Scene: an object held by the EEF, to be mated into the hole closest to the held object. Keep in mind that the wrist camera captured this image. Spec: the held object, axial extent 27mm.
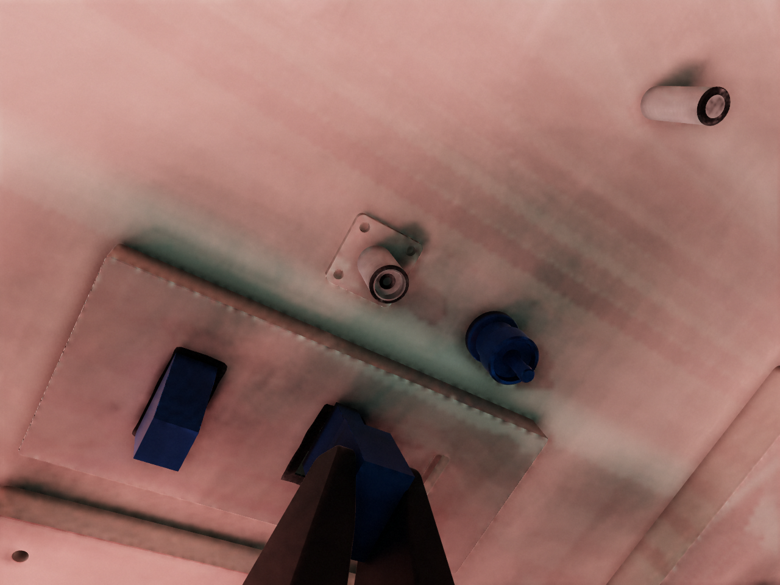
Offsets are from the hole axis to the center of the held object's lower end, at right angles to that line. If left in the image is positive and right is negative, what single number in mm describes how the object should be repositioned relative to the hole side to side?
+1.9 mm
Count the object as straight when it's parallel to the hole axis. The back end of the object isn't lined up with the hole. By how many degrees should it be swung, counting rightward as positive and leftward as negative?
-5°
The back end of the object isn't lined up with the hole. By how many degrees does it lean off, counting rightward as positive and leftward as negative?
+5°
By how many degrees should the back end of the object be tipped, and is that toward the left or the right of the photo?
5°, toward the left.
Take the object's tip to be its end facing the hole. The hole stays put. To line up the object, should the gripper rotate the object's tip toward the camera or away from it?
Rotate the tip 2° toward the camera.
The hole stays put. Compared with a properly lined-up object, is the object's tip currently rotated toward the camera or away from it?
The tip is rotated 2° away from the camera.
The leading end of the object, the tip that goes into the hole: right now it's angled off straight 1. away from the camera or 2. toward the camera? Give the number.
1
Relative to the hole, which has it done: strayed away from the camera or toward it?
toward
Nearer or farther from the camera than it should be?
nearer
